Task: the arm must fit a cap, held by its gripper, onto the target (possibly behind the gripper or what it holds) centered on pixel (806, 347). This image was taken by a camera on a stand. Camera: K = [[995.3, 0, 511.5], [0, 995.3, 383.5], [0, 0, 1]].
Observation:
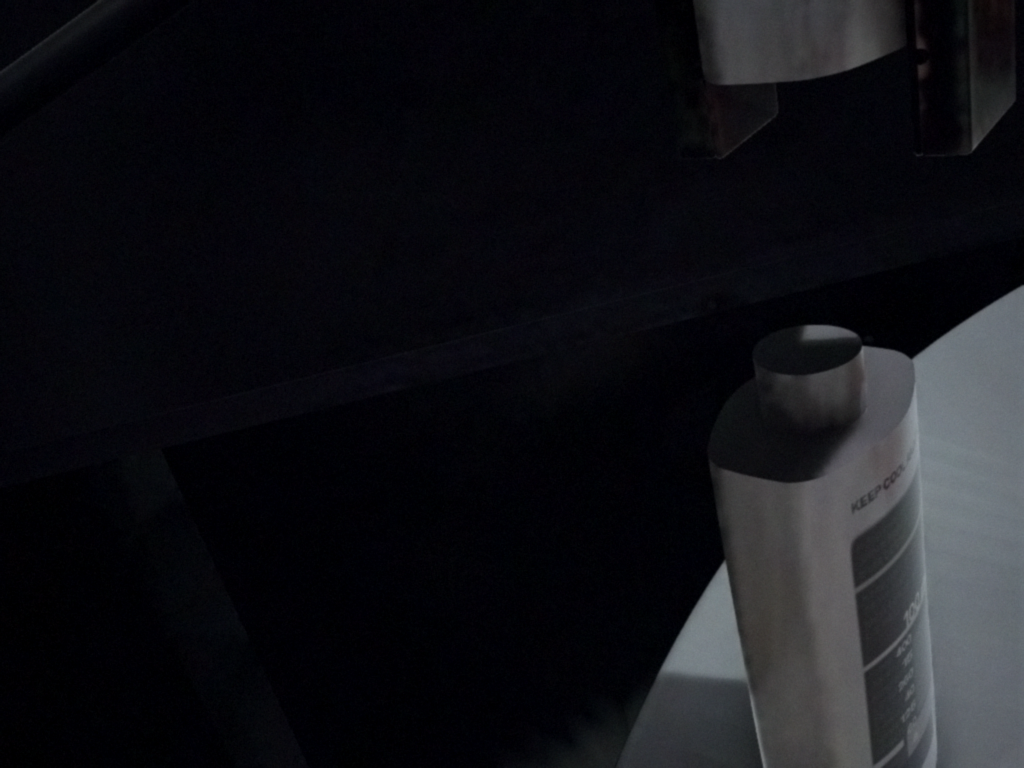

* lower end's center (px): (835, 33)
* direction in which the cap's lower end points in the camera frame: [0.24, 0.86, 0.46]
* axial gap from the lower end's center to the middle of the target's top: 51.3 mm
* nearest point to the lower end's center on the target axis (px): (772, 42)

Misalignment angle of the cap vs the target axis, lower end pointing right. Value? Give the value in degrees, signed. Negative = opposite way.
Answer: 0

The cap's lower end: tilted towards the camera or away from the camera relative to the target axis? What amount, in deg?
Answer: 0°
